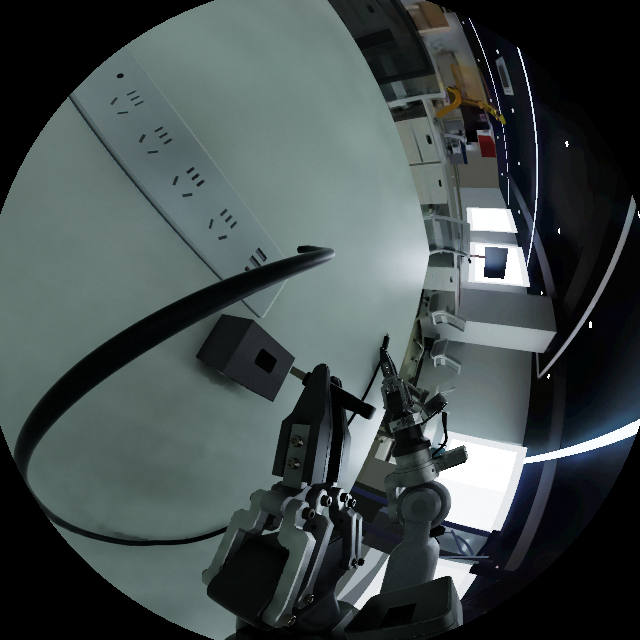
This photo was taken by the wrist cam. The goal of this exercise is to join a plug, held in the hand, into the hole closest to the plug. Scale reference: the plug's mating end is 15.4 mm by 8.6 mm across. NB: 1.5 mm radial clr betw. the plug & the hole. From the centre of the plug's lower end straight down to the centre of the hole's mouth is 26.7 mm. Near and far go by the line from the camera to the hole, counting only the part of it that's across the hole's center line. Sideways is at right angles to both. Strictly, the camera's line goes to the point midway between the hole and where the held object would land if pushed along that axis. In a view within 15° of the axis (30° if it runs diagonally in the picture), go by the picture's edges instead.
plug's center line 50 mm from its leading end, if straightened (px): (372, 395)
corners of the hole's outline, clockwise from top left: (261, 347), (277, 360), (270, 374), (253, 362)
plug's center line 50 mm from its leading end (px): (365, 410)
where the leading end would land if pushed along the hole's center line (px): (267, 362)
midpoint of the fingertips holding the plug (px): (328, 369)
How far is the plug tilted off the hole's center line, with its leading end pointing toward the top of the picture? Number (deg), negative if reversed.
9.2
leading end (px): (296, 372)
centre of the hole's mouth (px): (266, 361)
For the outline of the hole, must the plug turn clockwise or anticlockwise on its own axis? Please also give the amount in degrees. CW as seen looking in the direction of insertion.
clockwise, 7.8 degrees
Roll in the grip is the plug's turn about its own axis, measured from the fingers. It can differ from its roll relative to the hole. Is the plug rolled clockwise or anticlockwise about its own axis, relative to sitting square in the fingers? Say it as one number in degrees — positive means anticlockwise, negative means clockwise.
7.5
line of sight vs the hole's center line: 43.3 degrees
